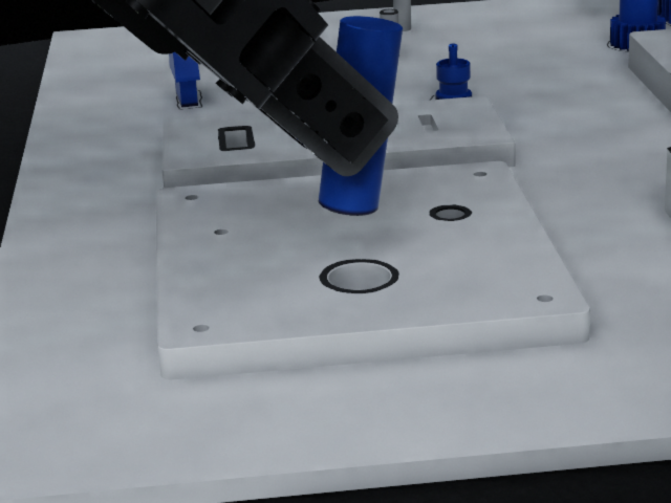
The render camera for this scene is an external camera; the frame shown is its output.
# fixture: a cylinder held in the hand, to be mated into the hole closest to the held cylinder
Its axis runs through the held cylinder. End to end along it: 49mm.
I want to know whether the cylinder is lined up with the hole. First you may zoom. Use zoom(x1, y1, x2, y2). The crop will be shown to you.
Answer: zoom(180, 0, 570, 390)
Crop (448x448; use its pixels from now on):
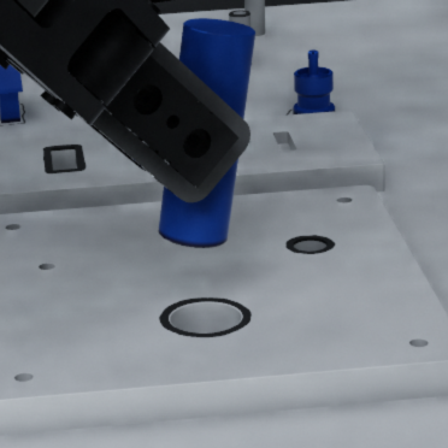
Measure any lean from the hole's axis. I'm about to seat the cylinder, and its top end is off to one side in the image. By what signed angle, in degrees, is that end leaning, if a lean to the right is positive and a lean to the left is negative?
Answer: 9°
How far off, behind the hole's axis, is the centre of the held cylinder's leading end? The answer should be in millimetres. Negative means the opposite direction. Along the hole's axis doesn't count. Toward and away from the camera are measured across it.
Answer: -1
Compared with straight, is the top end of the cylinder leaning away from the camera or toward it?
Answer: Away
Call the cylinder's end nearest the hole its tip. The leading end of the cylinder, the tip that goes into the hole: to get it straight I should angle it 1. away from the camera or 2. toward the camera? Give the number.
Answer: 1
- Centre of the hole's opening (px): x=205, y=317
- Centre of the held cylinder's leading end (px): x=192, y=236
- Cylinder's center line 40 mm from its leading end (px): x=214, y=66
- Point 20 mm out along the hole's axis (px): x=202, y=238
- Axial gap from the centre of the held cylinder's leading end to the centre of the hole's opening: 21 mm
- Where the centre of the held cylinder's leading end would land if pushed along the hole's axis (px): x=196, y=318
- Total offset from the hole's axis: 2 mm
